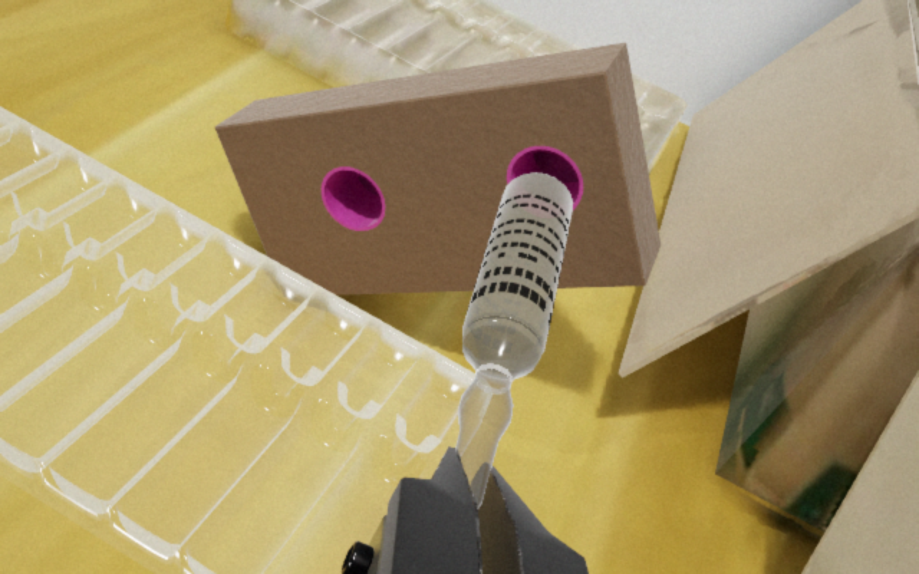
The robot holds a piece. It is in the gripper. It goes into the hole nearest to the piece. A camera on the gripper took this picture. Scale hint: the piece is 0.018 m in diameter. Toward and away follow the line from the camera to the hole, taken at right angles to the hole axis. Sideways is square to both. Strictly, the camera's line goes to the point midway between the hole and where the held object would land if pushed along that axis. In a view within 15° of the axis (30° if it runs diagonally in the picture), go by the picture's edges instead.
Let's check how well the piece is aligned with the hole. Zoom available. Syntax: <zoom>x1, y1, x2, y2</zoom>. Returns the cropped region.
<zoom>350, 120, 650, 420</zoom>
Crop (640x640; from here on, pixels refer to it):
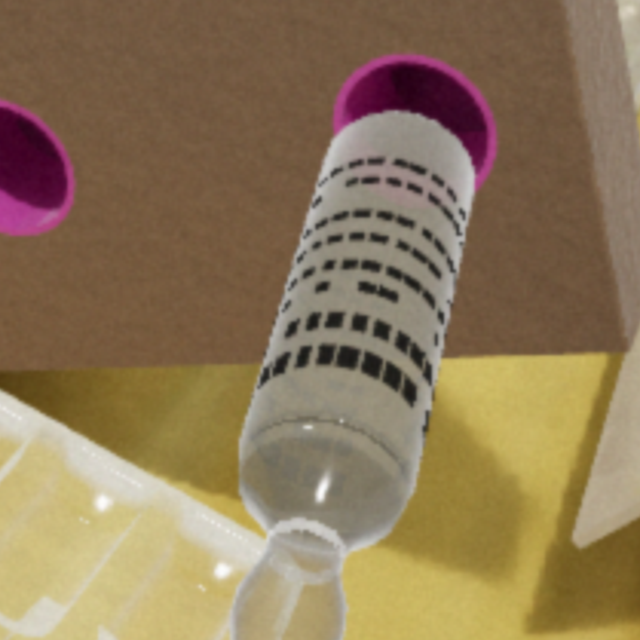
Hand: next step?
Swing the piece's tail end 11.7 degrees to the left and 3.2 degrees nearer to the camera, pivoting on its leading end. Shift the piece 1.0 mm to the left and 2.7 mm further from the camera. Then slide it straight in.
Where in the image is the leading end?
(401, 167)
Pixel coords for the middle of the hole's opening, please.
(413, 133)
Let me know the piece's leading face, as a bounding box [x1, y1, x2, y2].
[327, 105, 476, 227]
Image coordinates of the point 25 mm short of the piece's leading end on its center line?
(367, 304)
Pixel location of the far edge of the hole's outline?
(377, 187)
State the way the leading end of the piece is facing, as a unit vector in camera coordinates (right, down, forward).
[0.21, -0.66, 0.72]
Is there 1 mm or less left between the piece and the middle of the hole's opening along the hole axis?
no
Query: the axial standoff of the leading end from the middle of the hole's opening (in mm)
12.6
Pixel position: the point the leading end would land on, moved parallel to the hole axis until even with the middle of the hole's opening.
(431, 122)
